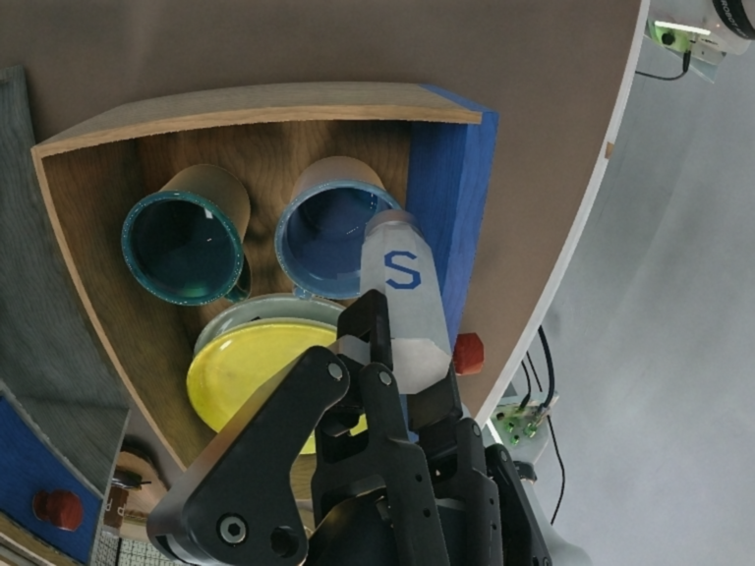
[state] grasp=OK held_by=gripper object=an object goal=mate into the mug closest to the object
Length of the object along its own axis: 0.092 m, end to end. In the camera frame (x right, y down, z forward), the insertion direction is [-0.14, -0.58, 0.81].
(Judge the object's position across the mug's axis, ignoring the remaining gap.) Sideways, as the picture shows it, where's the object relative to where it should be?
Too far right

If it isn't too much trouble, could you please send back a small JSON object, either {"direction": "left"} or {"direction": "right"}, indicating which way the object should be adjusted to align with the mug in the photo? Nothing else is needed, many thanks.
{"direction": "left"}

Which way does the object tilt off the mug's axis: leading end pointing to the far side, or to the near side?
Near side

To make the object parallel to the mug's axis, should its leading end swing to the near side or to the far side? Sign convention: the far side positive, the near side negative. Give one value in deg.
3

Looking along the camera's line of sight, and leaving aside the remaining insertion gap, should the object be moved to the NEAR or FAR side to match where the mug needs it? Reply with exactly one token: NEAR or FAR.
FAR

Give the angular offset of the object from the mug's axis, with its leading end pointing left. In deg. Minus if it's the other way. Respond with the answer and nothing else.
-8
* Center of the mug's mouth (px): (343, 245)
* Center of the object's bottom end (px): (393, 232)
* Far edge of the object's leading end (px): (398, 255)
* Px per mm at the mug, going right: 1.8
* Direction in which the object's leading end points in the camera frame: [-0.01, -0.64, 0.76]
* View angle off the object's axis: 33 degrees
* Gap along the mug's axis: 2.8 mm
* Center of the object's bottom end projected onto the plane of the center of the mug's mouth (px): (392, 230)
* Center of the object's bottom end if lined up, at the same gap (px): (343, 248)
